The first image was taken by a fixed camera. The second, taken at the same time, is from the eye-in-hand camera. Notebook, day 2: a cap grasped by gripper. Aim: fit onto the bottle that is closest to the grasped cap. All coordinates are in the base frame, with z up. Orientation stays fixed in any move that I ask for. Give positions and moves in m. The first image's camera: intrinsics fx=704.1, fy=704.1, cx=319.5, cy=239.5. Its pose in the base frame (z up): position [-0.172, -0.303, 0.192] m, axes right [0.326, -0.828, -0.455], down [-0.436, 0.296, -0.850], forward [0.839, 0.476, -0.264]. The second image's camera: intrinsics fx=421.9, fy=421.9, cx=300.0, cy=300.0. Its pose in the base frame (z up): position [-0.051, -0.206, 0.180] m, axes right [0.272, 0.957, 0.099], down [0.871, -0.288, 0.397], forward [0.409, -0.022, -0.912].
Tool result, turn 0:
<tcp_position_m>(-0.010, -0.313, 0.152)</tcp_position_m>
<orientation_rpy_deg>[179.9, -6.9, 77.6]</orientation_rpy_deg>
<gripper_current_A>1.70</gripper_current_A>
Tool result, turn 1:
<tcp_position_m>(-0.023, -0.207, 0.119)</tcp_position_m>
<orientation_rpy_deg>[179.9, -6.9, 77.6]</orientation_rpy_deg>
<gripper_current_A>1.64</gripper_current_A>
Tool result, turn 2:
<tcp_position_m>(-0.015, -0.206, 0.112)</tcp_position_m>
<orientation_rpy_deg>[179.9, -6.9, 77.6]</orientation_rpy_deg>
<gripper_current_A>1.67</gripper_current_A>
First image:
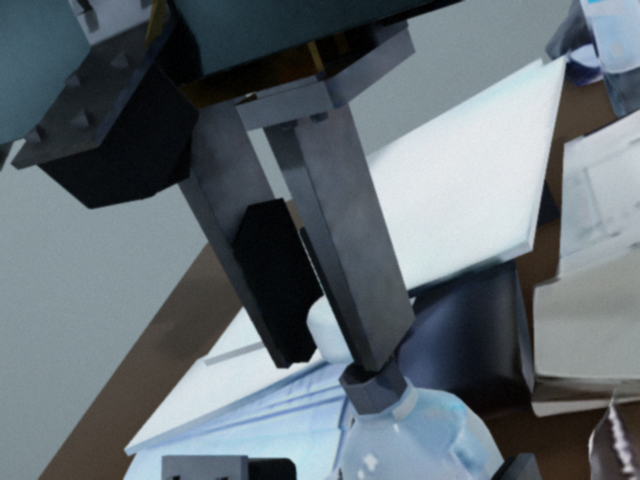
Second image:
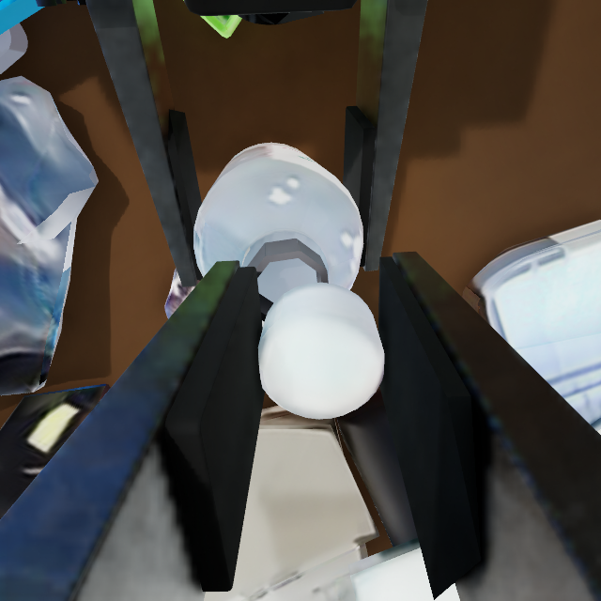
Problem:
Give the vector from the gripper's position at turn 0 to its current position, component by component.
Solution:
(-0.005, 0.107, -0.040)
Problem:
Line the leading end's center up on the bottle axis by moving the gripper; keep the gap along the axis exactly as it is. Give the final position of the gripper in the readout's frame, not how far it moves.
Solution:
(-0.023, -0.209, 0.112)
